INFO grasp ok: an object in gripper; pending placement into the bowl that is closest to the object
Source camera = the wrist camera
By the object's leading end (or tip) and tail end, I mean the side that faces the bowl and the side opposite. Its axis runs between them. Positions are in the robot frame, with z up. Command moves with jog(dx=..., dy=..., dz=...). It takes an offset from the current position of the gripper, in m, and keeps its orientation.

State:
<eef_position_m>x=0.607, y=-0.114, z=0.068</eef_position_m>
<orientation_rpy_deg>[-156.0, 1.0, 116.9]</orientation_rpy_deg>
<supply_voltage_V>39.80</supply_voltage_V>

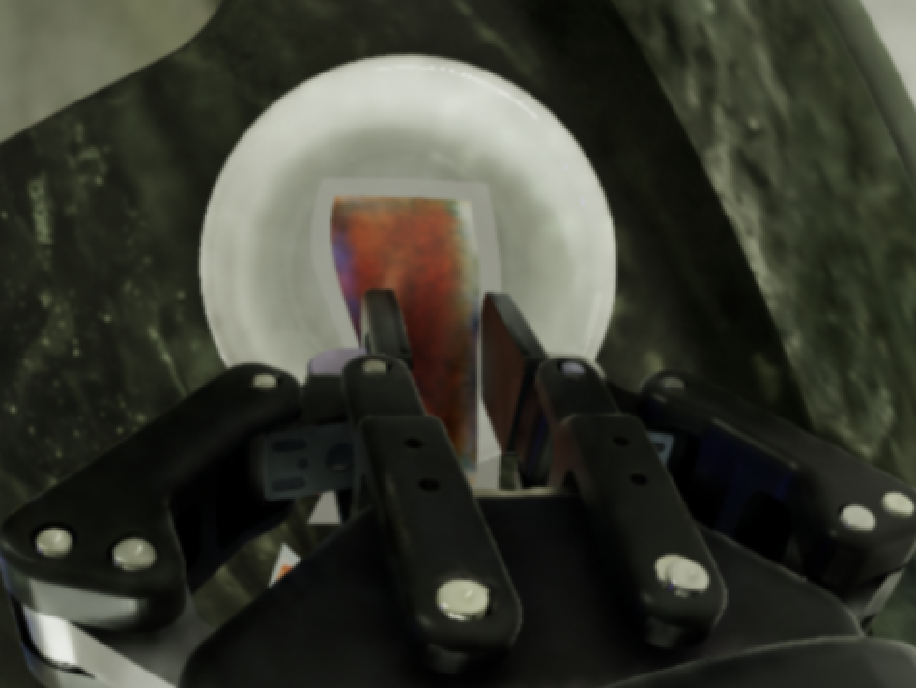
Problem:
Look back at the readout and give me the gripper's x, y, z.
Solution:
x=0.607, y=-0.114, z=0.068
